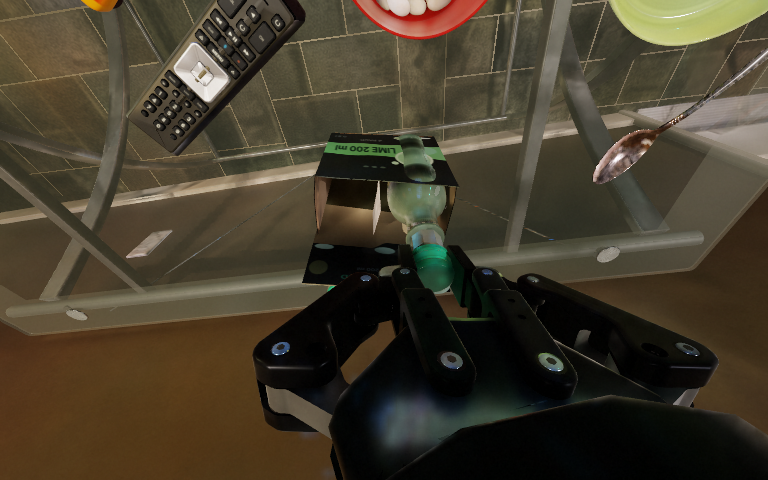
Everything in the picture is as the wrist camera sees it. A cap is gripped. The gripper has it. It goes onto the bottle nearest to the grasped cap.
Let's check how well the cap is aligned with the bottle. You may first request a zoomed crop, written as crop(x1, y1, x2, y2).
crop(380, 210, 480, 310)
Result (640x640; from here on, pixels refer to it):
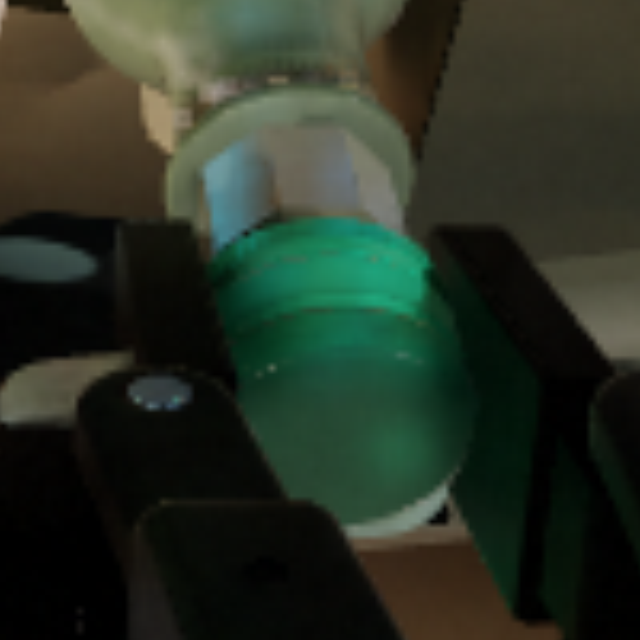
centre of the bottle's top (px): (308, 281)
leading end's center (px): (311, 315)
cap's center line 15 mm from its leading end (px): (334, 433)
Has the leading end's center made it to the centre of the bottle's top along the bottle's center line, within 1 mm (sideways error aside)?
no
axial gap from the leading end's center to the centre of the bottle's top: 6.5 mm
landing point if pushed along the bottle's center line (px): (302, 270)
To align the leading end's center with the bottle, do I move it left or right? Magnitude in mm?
right, 0.4 mm
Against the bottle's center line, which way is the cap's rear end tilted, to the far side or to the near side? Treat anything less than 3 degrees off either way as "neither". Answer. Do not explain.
neither
